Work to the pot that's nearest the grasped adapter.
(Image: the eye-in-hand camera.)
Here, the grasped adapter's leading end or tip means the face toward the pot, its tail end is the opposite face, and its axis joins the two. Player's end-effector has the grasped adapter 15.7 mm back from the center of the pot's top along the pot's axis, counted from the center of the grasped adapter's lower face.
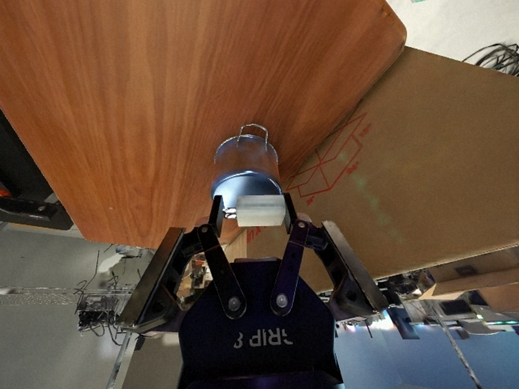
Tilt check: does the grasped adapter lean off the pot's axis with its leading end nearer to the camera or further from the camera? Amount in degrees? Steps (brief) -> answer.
Leading end at [259, 201]
20 mm back along its center line: [260, 218]
If it were straight, that would be at [260, 217]
The difference has a component of 1.1 px further from the camera
At about 0.51 px/mm, that's 1.1 / 0.51 = 2.2 mm
Its tail end leans asin(2.2 / 20) = 6° that way, so its leading end points nearer to the camera
Final answer: 6 degrees nearer
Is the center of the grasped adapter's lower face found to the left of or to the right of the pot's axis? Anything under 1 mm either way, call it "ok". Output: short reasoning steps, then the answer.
Leading end at [259, 201], pot at [247, 199]
Gap along the axis ≈ 15.7 mm
Pushed straight on, it lands at [258, 191]
Its miss has a component of 11.7 px to the right
Scale that way ≈ 0.83 px/mm
Offset = 11.7 / 0.83 = 14.1 mm
Final answer: right
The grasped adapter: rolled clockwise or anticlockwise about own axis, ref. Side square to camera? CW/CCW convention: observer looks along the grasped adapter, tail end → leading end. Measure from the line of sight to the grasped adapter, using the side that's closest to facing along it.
clockwise
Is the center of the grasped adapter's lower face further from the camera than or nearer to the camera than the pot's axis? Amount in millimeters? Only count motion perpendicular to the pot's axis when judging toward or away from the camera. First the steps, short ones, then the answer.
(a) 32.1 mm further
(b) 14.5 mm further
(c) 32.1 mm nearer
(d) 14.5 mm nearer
Leading end at [259, 201], pot at [247, 199]
Gap along the axis ≈ 15.7 mm
Pushed straight on, it lands at [258, 191]
Its miss has a component of 7.7 px nearer to the camera
Scale that way ≈ 0.53 px/mm
Offset = 7.7 / 0.53 = 14.5 mm
Final answer: d
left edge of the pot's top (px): [212, 200]
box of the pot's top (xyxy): [211, 173, 281, 217]
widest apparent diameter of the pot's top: 69 px
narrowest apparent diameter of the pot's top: 44 px
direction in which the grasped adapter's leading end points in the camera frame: [-0.04, -0.83, 0.55]
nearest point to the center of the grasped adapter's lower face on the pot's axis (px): [247, 209]
